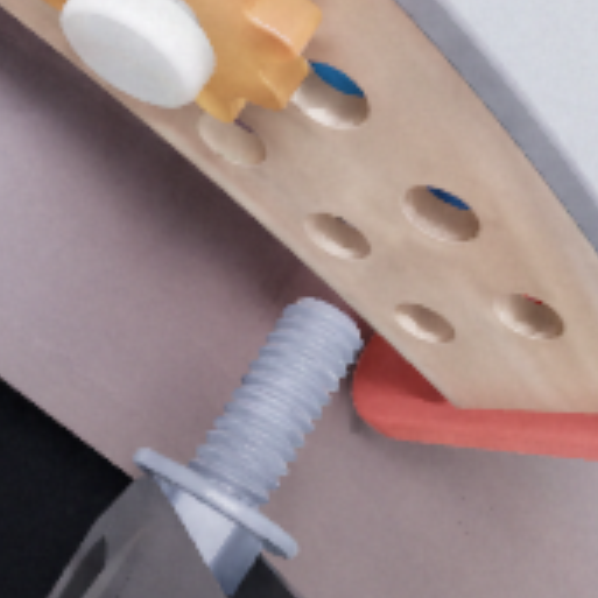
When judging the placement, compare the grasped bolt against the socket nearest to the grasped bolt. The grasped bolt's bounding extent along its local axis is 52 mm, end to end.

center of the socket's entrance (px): (440, 215)
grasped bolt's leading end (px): (331, 319)
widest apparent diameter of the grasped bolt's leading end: 78 px
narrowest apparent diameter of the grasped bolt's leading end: 27 px
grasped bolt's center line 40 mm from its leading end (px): (217, 506)
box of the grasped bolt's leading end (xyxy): [297, 296, 365, 342]
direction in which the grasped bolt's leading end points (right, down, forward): [0.54, -0.83, 0.16]
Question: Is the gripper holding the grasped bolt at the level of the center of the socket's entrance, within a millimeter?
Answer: no
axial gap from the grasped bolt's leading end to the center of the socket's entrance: 34 mm
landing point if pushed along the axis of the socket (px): (401, 185)
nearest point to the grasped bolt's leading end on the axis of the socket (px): (375, 350)
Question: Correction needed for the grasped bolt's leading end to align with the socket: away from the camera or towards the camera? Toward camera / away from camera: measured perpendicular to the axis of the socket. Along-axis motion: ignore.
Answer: away
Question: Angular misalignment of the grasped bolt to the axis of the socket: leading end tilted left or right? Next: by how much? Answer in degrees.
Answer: right, 3 degrees
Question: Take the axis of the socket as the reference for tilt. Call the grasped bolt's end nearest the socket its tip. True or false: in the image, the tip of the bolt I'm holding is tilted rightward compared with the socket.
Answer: True
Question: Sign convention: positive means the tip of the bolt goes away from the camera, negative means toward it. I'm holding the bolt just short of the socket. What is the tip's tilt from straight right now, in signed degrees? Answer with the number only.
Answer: -4
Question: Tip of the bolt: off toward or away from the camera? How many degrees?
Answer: Toward, 4°
